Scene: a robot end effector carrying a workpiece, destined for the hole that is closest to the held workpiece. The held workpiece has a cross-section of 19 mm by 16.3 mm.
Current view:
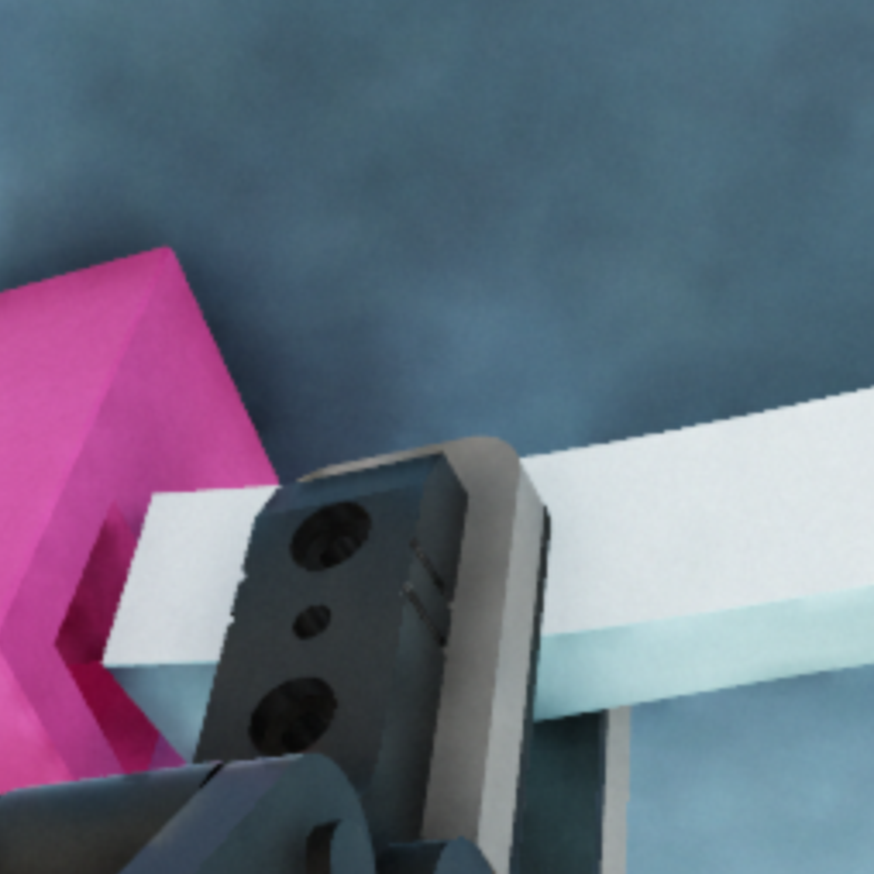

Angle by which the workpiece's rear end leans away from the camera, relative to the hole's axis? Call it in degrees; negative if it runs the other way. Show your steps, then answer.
If it were straight, the workpiece would be seen about 66° from end-on
It's seen about 59° from end-on
Its rear end leans 66 - 59 = 7° towards the camera, so its leading end points away from the camera
Final answer: -7

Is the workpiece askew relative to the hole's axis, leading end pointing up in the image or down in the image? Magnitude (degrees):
0 deg

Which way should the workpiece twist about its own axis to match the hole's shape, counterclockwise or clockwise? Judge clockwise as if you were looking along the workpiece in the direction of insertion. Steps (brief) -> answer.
Across its leading end, its midline runs from [150, 721] to [197, 551]
Matched to the hole, that would run from [140, 707] to [206, 564]
So it's rolled about 11° counterclockwise
Final answer: clockwise

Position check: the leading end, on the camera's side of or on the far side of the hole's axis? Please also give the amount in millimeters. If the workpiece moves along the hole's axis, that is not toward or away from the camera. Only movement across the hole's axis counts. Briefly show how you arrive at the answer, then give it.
Leading end at [174, 633], hole at [125, 643]
Gap along the axis ≈ 1.8 mm
Pushed straight in, it lands at [156, 636]
Its miss has a component of 31.4 px away from the camera
Scale that way ≈ 4.85 px/mm
Offset = 31.4 / 4.85 = 6.5 mm
Final answer: 6.5 mm to the far side
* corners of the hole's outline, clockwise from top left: [113, 497], [187, 643], [138, 798], [53, 643]
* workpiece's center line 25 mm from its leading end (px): [430, 585]
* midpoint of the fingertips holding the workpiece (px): [447, 626]
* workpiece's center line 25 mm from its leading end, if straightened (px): [442, 580]
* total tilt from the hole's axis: 7 deg
